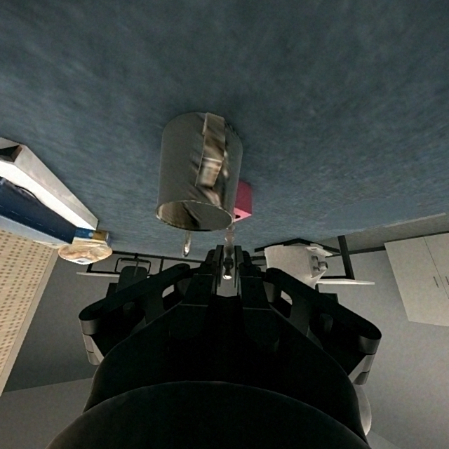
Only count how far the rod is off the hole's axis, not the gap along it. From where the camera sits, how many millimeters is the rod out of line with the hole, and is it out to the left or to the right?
5.8 mm, to the left

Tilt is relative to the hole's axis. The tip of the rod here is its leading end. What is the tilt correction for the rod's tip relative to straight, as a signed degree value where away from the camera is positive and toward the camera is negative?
-19°

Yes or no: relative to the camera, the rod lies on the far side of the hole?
No
